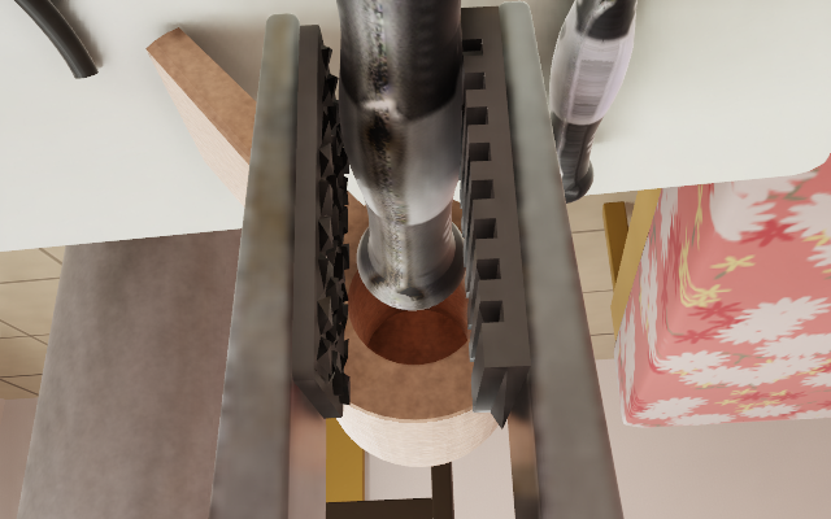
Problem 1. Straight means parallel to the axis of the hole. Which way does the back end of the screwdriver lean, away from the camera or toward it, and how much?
Toward the camera, 3 degrees.

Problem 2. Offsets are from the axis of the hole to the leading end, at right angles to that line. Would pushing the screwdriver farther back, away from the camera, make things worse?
Yes
